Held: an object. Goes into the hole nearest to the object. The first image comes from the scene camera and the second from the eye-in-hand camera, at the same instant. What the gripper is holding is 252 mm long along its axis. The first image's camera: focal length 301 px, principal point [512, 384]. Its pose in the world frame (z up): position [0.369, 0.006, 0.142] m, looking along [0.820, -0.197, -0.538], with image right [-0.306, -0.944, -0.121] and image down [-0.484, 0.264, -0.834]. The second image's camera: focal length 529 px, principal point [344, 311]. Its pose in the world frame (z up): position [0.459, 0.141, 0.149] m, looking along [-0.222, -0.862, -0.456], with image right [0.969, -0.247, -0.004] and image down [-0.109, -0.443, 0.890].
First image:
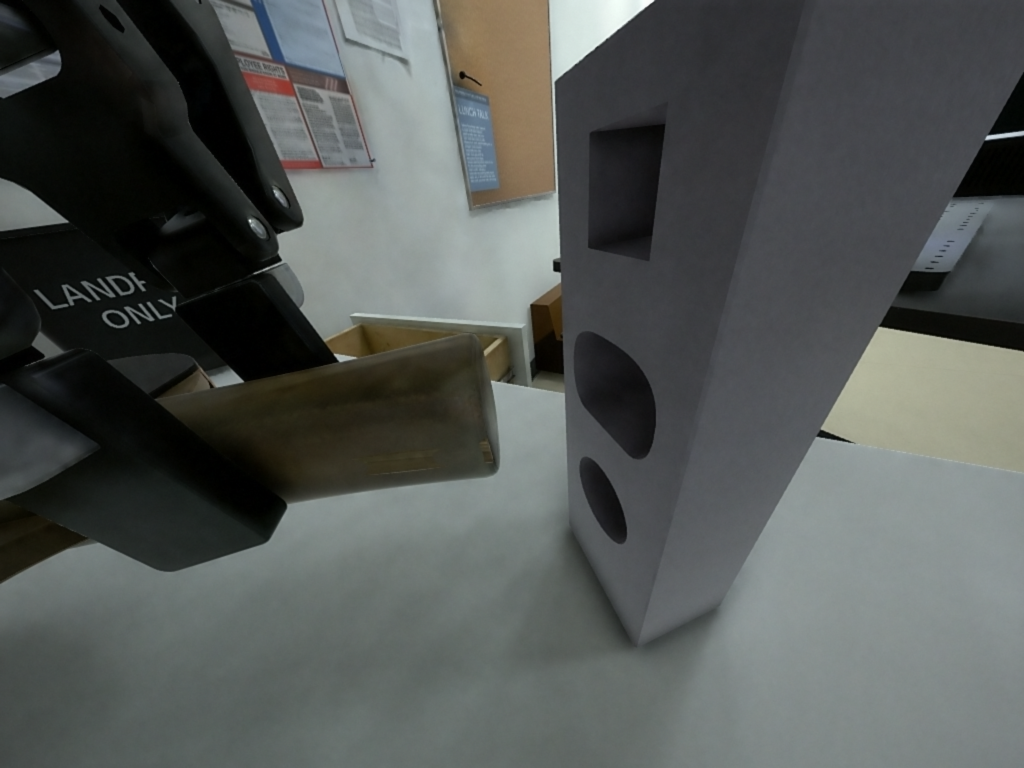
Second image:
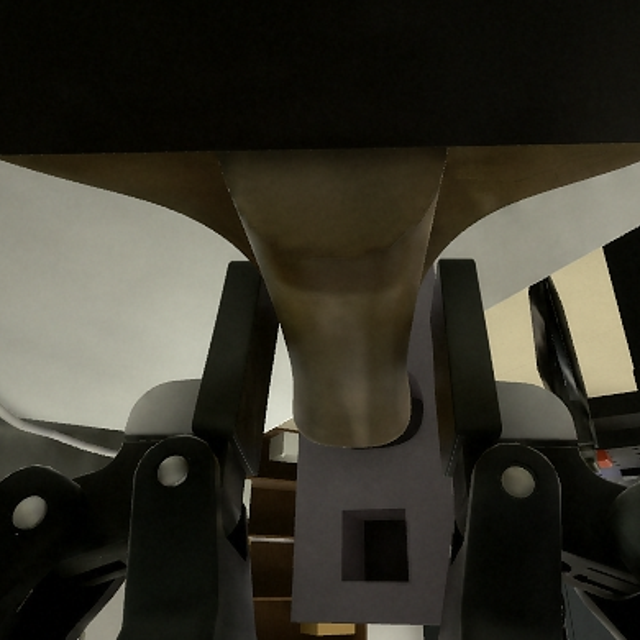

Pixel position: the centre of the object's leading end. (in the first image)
[489, 397]
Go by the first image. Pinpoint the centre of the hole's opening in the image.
[606, 391]
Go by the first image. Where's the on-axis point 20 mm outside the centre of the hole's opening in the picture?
[534, 414]
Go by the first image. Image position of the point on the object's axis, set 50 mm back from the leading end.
[272, 440]
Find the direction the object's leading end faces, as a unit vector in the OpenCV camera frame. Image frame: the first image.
[0.98, -0.19, -0.01]
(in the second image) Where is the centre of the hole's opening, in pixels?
[371, 406]
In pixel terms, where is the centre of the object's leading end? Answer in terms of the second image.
[351, 403]
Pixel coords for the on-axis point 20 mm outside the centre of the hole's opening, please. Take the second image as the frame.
[358, 387]
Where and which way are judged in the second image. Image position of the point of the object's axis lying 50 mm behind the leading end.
[346, 319]
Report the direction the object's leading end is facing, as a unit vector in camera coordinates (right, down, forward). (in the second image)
[0.03, 0.50, 0.87]
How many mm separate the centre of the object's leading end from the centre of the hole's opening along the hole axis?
29.9 mm
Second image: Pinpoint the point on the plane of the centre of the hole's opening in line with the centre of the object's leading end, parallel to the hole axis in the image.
[372, 429]
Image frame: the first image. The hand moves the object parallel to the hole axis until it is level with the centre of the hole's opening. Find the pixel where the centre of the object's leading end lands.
[607, 364]
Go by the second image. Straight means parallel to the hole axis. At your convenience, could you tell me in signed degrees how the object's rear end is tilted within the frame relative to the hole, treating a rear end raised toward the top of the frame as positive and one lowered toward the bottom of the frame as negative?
+3°
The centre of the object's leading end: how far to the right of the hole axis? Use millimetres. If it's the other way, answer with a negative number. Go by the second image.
0.3
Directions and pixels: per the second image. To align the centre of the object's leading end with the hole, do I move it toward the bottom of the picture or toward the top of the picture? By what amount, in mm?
up, 8.1 mm
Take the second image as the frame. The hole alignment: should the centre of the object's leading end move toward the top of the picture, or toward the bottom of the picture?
up
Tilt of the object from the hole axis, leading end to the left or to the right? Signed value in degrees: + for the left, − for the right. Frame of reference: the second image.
12
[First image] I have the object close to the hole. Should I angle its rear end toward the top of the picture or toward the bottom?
Bottom
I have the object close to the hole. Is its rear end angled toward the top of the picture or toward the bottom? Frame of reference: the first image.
Top
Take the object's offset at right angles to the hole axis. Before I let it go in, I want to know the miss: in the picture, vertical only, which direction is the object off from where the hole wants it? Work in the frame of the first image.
Up
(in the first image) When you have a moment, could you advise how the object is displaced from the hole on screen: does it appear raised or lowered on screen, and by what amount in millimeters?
Raised, 6.6 mm
